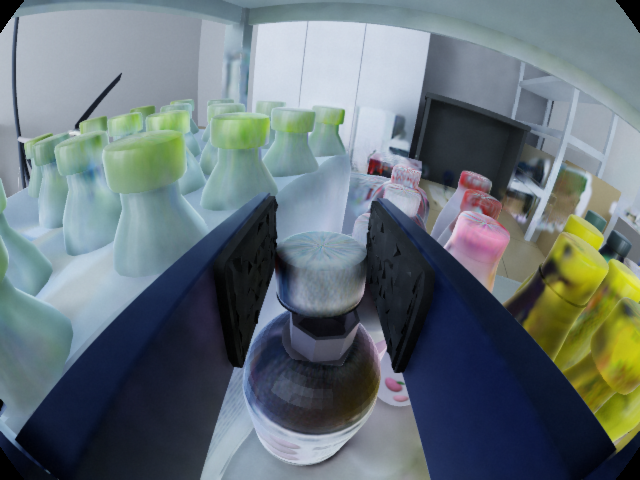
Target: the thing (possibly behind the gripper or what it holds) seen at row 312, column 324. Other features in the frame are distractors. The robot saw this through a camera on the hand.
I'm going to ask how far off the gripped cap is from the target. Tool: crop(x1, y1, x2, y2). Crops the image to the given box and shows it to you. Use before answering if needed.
crop(230, 210, 380, 360)
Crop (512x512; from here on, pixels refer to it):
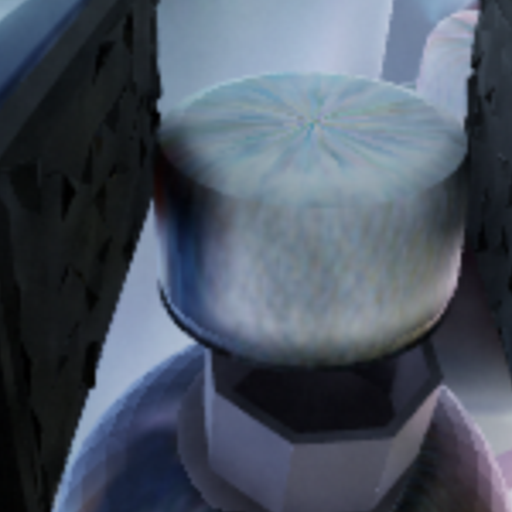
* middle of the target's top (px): (324, 350)
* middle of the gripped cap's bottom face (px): (306, 276)
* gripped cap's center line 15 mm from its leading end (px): (310, 152)
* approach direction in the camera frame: [-0.11, 0.83, 0.54]
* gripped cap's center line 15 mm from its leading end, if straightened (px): (323, 166)
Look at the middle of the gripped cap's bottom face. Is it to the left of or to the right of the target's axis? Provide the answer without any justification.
left
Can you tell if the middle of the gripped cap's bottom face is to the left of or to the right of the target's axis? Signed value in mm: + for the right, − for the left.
-3.2
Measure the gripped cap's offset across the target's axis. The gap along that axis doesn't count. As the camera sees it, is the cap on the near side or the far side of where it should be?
the far side
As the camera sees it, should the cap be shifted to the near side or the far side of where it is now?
the near side
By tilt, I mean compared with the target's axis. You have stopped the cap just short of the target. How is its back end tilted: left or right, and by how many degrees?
Left, 6°
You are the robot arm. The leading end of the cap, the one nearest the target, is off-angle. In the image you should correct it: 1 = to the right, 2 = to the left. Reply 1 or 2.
2
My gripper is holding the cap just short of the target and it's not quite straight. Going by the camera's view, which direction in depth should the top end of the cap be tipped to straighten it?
Toward the camera
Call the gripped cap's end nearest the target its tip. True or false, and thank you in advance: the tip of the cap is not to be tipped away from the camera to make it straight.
False
